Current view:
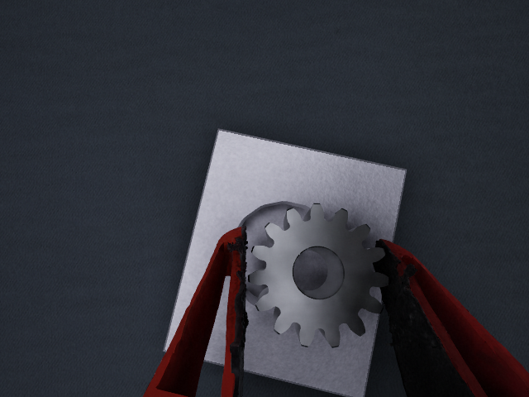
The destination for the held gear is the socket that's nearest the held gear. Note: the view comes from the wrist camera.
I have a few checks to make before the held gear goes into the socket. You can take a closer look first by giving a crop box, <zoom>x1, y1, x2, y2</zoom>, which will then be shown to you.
<zoom>140, 110, 420, 390</zoom>
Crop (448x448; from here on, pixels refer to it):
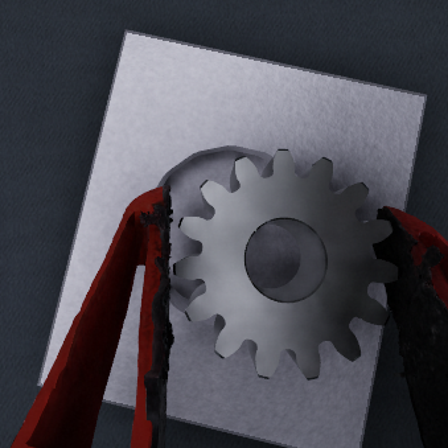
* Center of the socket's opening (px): (230, 234)
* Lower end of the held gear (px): (269, 256)
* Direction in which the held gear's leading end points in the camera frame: [0.02, 0.21, 0.98]
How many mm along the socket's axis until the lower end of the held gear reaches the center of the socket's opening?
Hard to tell from nearly end-on: roughly 2 to 15 mm. A look from the side would help.
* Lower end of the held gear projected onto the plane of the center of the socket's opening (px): (266, 252)
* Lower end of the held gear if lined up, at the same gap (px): (231, 237)
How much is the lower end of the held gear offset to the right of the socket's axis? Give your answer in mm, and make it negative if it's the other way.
+9
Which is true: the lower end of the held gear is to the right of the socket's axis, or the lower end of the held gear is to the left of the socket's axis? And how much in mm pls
Right, 9 mm
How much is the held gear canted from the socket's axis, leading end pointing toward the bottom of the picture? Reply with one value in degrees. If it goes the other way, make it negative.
+7
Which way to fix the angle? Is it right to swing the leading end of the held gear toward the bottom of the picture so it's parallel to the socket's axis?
No
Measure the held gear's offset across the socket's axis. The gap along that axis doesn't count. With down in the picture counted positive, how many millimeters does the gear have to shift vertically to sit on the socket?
-4 mm
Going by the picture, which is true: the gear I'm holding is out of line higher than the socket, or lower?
lower
